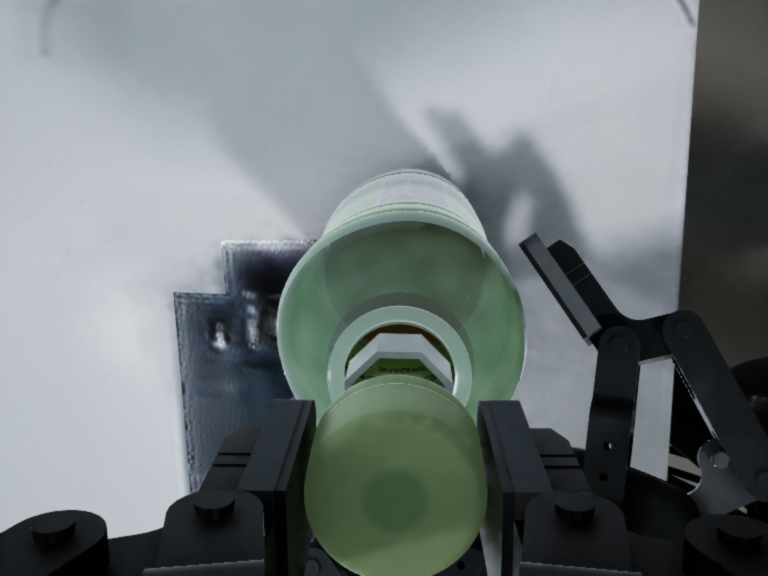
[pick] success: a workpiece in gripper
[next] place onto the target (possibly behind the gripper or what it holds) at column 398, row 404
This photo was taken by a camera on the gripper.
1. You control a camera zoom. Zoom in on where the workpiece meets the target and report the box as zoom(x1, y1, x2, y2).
zoom(270, 226, 620, 576)
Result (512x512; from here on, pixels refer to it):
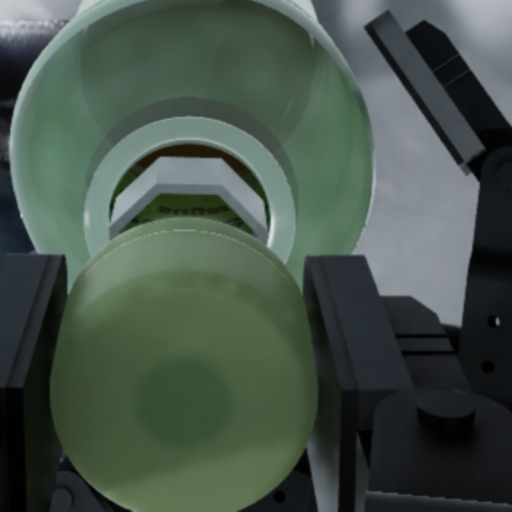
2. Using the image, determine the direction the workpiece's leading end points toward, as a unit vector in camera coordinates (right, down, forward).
[0.03, -0.22, 0.98]
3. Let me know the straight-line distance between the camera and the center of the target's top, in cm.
18.9 cm
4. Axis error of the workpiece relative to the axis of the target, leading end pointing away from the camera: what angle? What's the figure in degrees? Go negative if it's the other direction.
-0.7
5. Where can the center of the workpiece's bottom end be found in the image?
(185, 335)
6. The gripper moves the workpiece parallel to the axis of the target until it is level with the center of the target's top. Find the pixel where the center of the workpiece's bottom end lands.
(189, 250)
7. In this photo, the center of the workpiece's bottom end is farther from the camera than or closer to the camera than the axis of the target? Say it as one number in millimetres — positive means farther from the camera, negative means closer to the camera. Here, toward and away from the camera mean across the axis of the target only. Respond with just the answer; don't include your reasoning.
-1.5
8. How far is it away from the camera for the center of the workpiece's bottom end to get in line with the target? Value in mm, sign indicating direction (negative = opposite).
1.5
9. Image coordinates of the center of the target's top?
(187, 260)
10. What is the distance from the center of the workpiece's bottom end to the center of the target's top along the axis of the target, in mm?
31.2 mm
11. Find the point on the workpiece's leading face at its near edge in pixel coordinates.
(191, 217)
